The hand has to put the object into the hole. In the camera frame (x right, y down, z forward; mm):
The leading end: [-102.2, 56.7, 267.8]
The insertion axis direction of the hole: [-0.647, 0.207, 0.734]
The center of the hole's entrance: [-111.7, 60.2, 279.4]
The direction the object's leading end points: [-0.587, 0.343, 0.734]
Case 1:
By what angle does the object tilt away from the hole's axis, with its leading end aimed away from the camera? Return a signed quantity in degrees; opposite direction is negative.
3

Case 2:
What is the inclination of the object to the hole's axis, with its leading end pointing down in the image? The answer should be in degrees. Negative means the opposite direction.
8

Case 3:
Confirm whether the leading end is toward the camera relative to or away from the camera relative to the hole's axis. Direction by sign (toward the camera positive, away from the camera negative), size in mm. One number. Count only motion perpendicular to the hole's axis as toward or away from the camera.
0.5
